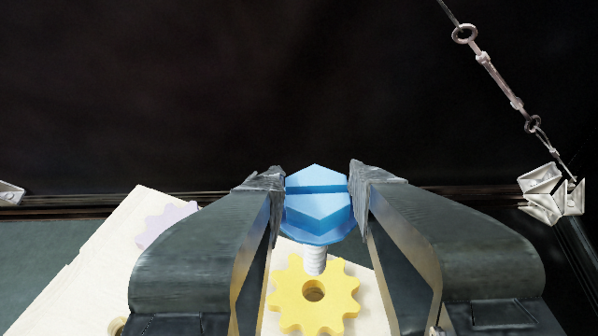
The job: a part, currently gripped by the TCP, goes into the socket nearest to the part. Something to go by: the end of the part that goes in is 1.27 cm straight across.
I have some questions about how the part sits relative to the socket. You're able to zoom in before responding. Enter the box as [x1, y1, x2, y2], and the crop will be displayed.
[260, 190, 400, 330]
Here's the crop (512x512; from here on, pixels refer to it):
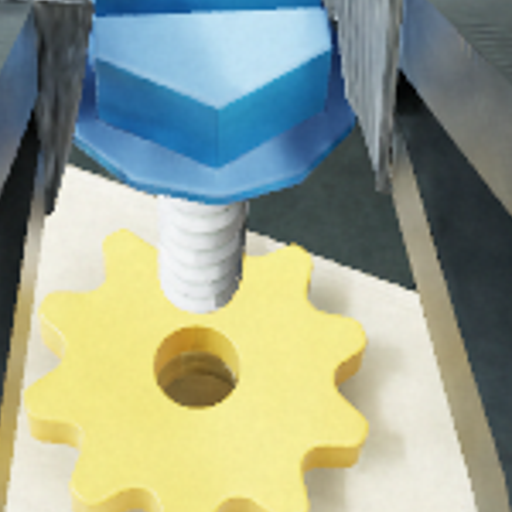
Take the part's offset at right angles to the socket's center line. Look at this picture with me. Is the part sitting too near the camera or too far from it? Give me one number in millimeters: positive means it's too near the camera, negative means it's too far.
+4.2 mm
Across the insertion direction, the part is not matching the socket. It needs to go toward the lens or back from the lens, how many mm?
Back from the lens, 4.2 mm.
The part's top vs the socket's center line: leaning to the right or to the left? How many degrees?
Left, 1 degree
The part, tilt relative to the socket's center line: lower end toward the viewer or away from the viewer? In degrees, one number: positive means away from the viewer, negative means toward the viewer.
-1
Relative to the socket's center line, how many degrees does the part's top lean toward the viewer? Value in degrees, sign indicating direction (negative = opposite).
-1
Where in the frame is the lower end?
[201, 275]
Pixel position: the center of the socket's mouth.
[197, 366]
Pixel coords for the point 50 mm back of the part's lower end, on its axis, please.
[207, 48]
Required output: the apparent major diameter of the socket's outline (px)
87 px
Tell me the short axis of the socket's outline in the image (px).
82 px
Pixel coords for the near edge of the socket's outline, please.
[195, 408]
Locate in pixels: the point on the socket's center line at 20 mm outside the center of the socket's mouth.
[200, 306]
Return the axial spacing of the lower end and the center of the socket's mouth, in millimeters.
37.4 mm
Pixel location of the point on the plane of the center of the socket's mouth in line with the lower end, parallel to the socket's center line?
[195, 392]
